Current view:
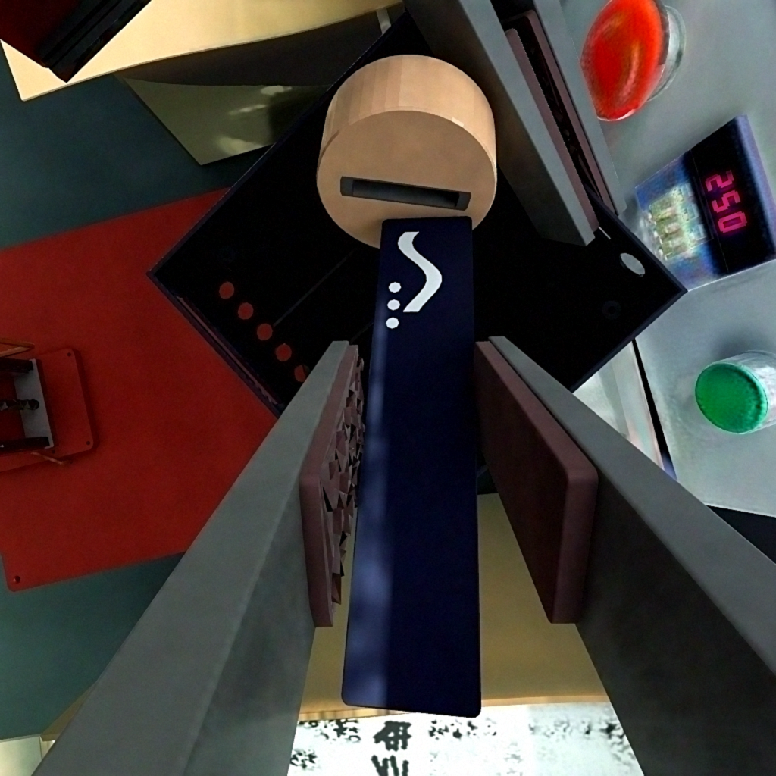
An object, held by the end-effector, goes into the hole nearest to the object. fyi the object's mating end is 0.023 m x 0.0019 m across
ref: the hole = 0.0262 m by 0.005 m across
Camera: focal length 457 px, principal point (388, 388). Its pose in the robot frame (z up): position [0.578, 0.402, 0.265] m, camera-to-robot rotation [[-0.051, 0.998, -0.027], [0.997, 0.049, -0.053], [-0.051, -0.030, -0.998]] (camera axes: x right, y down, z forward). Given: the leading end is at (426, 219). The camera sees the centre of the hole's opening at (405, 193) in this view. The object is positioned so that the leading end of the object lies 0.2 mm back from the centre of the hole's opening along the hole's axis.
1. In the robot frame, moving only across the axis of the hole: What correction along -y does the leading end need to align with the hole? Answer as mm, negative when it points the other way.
5.6
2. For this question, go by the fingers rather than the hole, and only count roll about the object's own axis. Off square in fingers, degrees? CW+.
-5°
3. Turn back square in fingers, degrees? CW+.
+5°
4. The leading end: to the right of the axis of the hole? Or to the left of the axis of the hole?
Right
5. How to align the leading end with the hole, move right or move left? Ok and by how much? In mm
5.7 mm left
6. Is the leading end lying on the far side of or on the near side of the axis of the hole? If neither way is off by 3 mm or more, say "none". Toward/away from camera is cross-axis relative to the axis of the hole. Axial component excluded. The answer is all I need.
Far side
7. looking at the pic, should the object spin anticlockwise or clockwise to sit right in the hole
clockwise
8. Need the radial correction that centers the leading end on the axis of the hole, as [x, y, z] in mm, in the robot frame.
[-3.0, -5.6, 7.3]
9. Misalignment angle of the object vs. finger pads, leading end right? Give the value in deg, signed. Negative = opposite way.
4
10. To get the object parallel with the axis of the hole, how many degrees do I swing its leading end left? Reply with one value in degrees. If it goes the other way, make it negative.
-1
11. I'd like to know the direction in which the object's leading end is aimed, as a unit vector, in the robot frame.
[-0.92, -0.01, -0.38]
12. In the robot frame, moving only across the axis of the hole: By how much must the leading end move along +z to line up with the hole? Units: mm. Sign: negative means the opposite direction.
7.3
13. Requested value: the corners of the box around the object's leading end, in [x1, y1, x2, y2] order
[382, 214, 472, 223]
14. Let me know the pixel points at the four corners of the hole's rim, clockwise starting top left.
(352, 178), (460, 192), (455, 208), (351, 195)
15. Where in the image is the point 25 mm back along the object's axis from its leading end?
(424, 299)
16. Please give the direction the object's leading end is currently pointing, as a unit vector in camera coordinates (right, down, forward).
[0.06, -0.91, 0.41]
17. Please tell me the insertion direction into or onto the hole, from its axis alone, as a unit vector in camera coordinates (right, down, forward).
[0.07, -0.91, 0.40]
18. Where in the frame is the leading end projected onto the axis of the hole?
(405, 194)
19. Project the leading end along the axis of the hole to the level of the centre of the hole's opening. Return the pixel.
(426, 218)
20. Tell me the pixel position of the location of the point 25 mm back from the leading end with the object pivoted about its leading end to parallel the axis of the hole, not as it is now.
(423, 300)
